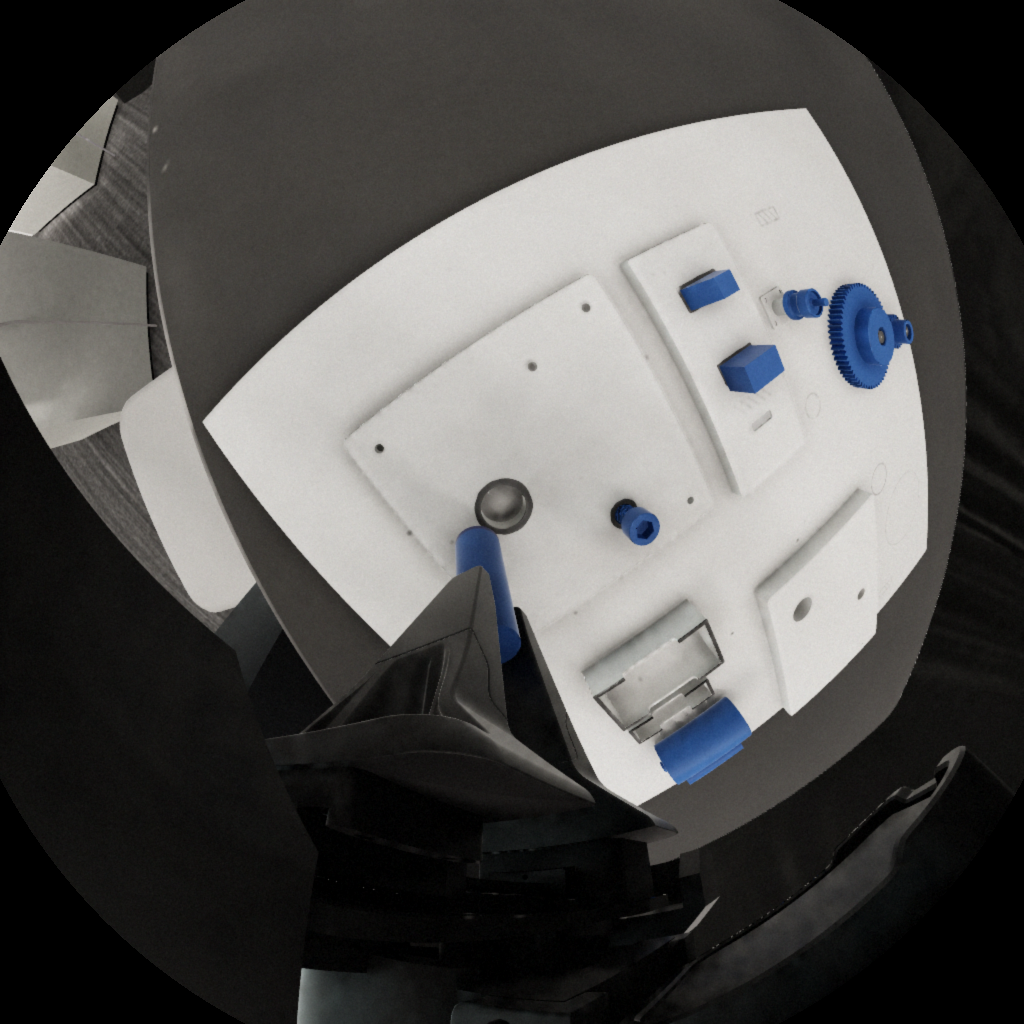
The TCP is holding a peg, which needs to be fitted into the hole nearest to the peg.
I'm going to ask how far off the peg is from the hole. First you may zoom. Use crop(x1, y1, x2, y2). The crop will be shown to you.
crop(400, 450, 560, 610)
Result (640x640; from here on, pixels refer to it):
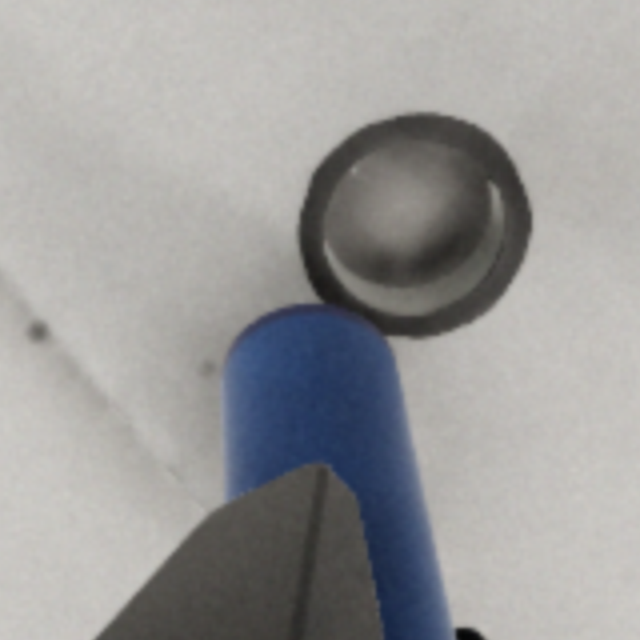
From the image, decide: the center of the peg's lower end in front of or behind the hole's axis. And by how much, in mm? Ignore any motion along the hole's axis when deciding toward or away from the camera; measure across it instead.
behind, 8 mm
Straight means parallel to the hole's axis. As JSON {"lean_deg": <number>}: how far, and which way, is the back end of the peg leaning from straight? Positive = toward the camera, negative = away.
{"lean_deg": -9}
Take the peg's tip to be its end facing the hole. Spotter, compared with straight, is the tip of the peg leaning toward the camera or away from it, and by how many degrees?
Toward the camera, 9°
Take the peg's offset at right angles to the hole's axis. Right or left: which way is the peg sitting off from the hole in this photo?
left
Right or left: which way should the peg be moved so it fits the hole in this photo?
right
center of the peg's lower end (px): (309, 377)
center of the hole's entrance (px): (415, 230)
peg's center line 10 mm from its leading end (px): (317, 440)
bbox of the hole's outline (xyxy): [324, 141, 505, 315]
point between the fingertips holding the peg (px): (336, 575)
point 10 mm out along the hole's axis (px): (429, 264)
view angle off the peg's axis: 33°
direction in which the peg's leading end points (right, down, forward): [-0.14, -0.46, 0.87]
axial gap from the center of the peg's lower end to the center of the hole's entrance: 8 mm
